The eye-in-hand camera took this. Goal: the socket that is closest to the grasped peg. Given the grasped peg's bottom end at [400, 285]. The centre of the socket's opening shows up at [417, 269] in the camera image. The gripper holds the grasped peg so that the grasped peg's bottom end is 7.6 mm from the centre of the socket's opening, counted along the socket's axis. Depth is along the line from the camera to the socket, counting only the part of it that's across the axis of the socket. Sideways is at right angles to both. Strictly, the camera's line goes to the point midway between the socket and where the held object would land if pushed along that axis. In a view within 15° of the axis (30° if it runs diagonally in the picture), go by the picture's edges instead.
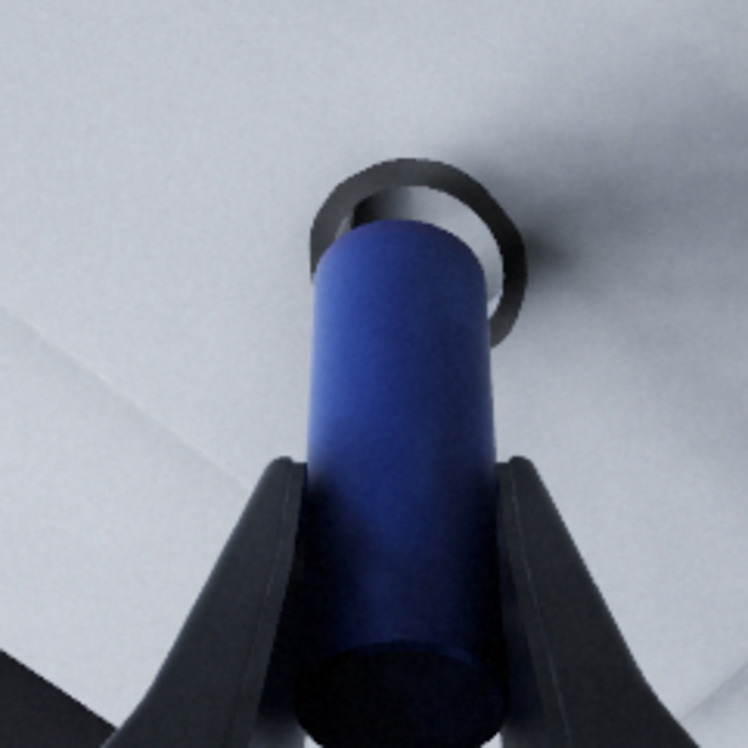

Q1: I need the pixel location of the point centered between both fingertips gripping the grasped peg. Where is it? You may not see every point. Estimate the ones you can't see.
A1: [390, 481]
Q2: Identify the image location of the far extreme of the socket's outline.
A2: [379, 337]
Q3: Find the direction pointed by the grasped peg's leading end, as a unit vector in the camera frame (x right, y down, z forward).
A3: [-0.07, -0.75, 0.66]
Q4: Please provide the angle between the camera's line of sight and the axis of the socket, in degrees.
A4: 25.7°
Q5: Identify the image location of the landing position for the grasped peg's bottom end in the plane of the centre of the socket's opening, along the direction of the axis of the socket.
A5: [417, 254]
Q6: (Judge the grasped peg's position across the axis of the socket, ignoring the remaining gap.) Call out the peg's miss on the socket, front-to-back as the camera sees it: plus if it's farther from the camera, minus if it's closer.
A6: -1.4 mm
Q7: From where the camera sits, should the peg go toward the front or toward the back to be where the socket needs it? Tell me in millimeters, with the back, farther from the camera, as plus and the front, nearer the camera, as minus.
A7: +1.4 mm
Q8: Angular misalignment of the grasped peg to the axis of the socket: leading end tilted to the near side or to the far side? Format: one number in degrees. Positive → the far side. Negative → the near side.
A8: -9.4
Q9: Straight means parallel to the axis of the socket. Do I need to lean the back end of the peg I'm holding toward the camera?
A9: Yes.
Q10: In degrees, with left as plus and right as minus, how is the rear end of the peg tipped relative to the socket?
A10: -18.3°
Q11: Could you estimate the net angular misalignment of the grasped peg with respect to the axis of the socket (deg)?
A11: 20.5°
